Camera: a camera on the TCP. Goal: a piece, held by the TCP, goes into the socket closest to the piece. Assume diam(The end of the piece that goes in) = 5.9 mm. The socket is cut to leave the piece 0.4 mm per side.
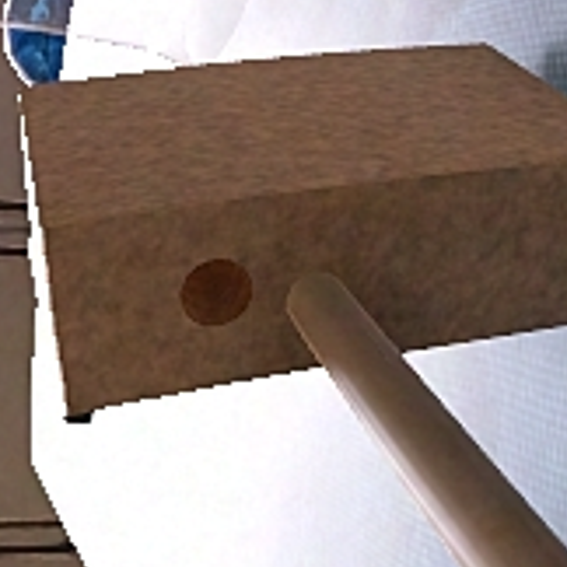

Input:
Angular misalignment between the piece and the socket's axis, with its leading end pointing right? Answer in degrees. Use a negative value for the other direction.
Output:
-2
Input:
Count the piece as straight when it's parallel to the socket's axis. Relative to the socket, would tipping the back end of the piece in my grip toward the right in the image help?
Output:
No
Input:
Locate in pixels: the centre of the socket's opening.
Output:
(216, 293)
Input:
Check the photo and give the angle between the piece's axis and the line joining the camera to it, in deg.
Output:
34°
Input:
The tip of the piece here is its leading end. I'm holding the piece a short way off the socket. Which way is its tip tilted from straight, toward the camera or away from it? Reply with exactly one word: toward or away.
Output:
toward
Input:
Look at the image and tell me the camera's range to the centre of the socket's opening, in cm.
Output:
10.3 cm
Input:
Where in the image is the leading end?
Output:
(312, 296)
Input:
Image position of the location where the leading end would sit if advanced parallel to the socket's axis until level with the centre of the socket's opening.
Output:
(292, 263)
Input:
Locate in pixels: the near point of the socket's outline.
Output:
(199, 264)
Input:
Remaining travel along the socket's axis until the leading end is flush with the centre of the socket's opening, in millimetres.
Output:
7 mm
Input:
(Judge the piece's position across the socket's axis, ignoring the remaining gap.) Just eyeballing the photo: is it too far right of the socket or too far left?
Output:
It's too far right.
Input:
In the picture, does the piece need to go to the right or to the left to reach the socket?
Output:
It needs to go to the left.
